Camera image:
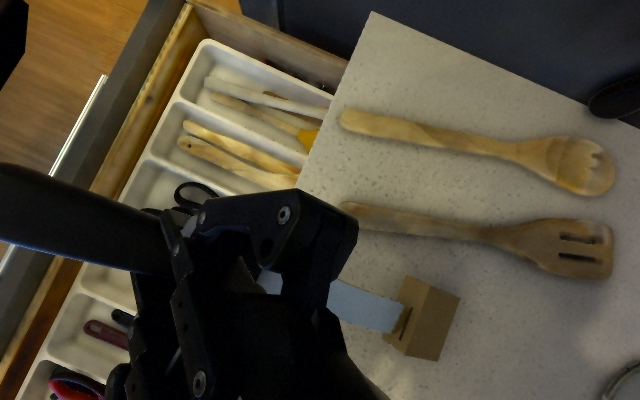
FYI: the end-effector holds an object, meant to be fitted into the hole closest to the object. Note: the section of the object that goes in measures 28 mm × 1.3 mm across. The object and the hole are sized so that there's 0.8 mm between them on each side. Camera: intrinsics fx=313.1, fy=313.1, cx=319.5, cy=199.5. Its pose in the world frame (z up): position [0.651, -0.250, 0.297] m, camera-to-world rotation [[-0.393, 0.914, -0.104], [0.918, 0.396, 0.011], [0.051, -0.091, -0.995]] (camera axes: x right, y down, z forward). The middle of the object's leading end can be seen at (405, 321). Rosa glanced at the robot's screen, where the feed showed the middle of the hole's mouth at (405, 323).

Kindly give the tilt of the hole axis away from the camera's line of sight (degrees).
36.7
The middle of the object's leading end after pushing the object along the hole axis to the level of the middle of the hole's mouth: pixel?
(406, 321)
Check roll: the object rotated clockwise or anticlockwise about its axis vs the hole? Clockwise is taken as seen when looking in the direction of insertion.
Clockwise
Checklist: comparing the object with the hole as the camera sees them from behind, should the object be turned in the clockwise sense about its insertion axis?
No
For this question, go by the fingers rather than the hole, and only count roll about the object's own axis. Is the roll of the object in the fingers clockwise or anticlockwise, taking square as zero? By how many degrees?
9.3° anticlockwise
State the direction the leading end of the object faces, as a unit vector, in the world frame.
[0.00, 0.86, -0.52]
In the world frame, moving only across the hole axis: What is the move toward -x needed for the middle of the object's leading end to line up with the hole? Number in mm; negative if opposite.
-1.6
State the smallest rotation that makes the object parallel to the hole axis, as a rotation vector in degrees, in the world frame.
[0, 0, 0]
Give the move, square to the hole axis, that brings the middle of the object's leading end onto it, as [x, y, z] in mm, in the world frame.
[1.6, 0.3, 0.5]
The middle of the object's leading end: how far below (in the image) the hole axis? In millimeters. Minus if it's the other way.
-1.7
